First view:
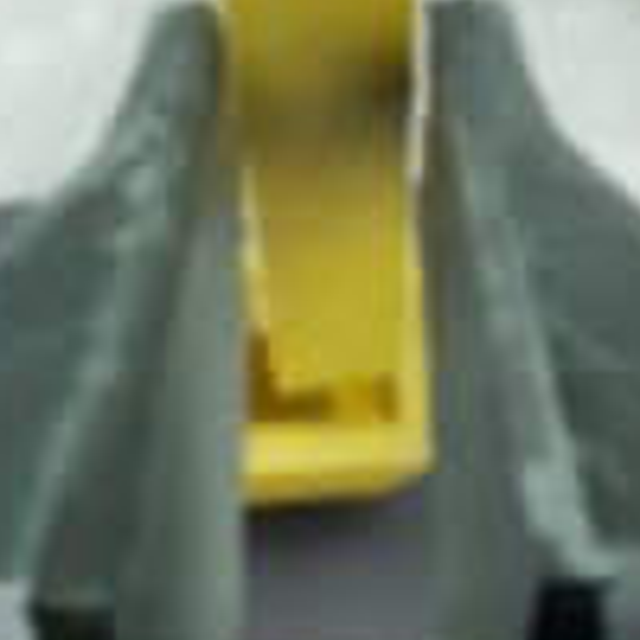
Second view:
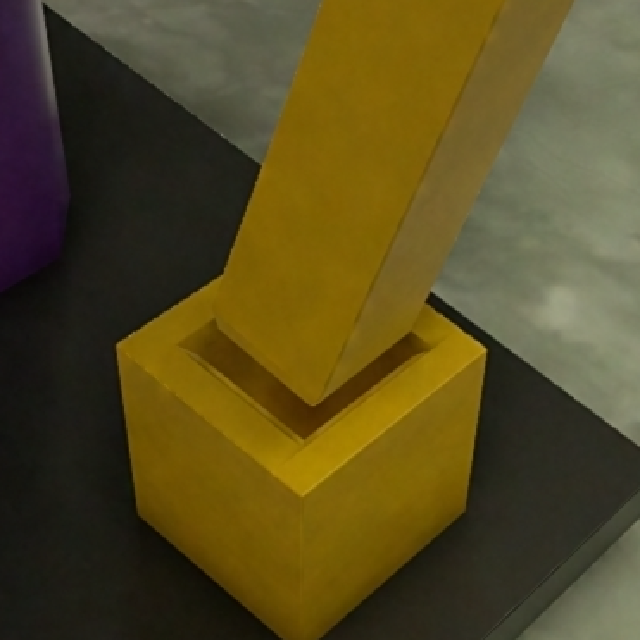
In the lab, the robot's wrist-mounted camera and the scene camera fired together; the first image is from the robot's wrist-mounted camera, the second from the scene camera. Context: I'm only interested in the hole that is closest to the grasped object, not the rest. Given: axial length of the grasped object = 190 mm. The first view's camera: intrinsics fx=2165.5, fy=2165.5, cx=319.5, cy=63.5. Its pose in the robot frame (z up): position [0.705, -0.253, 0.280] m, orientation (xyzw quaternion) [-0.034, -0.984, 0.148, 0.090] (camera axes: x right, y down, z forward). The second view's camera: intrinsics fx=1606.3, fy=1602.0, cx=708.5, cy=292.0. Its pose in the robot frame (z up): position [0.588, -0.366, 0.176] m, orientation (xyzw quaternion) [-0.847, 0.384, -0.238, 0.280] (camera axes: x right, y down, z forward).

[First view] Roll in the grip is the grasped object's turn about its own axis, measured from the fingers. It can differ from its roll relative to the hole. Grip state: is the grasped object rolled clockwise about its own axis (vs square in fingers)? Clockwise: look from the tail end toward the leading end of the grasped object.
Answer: no
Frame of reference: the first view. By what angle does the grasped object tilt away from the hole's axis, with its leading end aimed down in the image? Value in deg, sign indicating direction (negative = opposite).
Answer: 9.2
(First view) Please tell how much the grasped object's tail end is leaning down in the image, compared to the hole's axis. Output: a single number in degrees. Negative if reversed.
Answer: -9.2
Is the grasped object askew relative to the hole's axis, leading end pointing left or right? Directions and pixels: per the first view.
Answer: right
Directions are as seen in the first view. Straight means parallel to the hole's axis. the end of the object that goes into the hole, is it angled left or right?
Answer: right
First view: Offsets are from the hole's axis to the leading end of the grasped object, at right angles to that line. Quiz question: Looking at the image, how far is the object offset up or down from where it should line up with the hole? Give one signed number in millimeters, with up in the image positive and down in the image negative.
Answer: +1.7 mm
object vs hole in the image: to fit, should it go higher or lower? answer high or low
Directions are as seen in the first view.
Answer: low
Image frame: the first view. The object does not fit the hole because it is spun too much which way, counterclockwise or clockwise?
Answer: counterclockwise
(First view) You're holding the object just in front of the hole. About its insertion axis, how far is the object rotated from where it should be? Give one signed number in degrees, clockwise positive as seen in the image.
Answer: -5.1°
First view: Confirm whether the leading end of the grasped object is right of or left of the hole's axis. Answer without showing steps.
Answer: right
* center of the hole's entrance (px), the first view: (312, 351)
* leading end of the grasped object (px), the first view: (331, 330)
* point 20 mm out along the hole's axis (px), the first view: (344, 317)
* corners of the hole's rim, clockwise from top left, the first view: (229, 280), (379, 271), (395, 423), (242, 434)
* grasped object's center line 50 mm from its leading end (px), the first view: (318, 137)
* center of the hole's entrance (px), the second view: (306, 346)
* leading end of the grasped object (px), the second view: (305, 338)
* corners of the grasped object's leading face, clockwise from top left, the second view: (209, 328), (299, 267), (395, 347), (311, 414)
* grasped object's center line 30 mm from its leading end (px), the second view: (396, 126)
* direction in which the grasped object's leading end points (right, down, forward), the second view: [-0.43, 0.63, 0.65]
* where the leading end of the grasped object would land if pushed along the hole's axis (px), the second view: (305, 363)
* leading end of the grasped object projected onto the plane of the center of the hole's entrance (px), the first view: (325, 337)
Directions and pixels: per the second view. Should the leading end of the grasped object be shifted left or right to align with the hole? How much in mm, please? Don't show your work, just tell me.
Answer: right, 0.1 mm
